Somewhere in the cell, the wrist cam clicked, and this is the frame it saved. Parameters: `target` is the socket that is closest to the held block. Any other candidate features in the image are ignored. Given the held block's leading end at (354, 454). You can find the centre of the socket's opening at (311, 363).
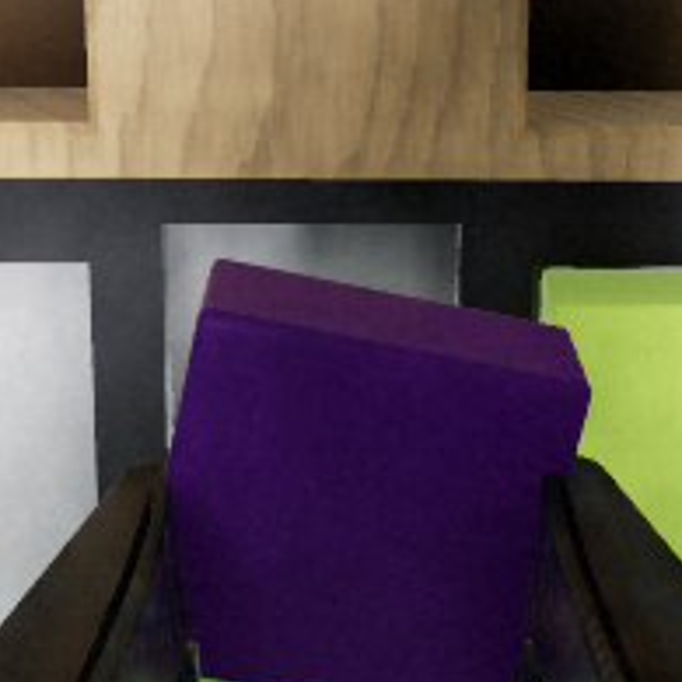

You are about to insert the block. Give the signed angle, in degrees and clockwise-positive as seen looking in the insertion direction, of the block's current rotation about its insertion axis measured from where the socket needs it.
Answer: +12°

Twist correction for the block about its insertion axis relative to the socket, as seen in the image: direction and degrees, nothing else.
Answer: counterclockwise 12°

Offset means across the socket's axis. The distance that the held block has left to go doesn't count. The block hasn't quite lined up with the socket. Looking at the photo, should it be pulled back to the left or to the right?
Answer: It should be pulled back to the left.
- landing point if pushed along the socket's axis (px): (357, 294)
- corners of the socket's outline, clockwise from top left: (160, 222), (461, 223), (455, 498), (167, 498)

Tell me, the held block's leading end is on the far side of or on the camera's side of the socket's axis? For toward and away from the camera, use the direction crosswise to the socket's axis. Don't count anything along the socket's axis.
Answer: camera's side
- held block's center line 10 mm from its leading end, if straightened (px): (353, 521)
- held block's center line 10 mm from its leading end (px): (355, 523)

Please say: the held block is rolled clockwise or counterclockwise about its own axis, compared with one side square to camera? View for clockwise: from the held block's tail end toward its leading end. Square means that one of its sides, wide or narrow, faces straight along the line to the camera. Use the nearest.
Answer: clockwise

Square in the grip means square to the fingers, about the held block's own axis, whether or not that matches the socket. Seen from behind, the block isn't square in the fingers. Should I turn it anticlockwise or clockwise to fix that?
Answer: anticlockwise
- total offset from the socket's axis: 8.7 mm
